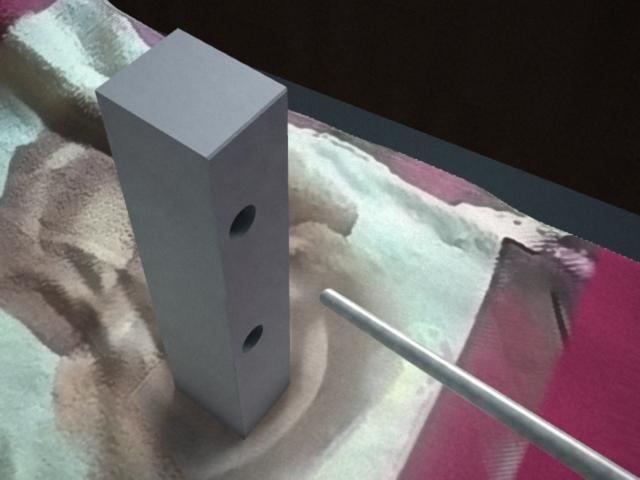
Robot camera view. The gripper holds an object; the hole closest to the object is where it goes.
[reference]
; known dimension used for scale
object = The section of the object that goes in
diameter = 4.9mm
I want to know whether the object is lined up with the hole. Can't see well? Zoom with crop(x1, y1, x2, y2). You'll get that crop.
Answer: crop(210, 140, 450, 380)
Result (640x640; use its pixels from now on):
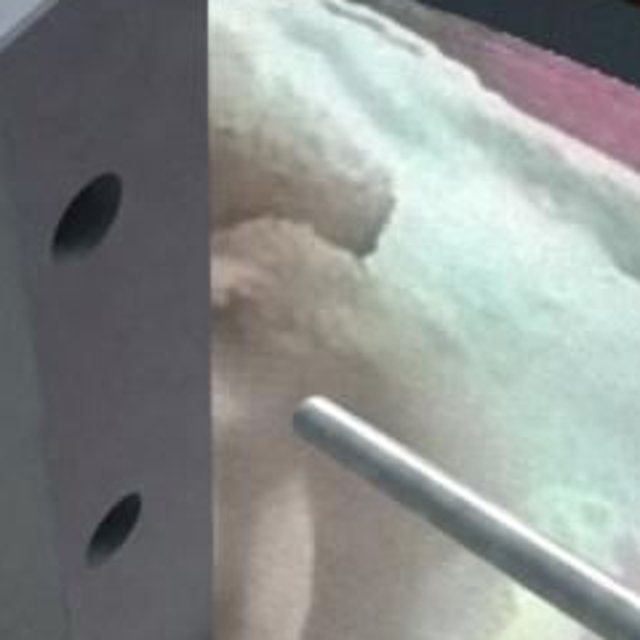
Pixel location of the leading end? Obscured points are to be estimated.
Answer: (302, 412)
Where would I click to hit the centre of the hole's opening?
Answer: (87, 221)
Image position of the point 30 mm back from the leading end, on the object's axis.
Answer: (565, 580)
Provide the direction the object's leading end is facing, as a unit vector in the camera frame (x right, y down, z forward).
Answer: [-0.80, -0.48, 0.36]
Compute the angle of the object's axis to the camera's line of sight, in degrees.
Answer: 71 degrees
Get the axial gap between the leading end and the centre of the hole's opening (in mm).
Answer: 26.2 mm
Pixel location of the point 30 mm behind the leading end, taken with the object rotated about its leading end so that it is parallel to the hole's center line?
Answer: (566, 581)
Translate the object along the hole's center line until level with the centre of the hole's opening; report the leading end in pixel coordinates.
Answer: (92, 277)
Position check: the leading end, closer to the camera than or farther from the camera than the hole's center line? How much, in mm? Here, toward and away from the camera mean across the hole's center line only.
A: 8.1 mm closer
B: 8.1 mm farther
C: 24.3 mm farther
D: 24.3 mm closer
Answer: B
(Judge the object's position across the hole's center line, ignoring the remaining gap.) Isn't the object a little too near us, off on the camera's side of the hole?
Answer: No
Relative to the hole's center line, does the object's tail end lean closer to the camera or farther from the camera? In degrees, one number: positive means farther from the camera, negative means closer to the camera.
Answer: -2
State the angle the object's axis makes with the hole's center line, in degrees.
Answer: 2 degrees
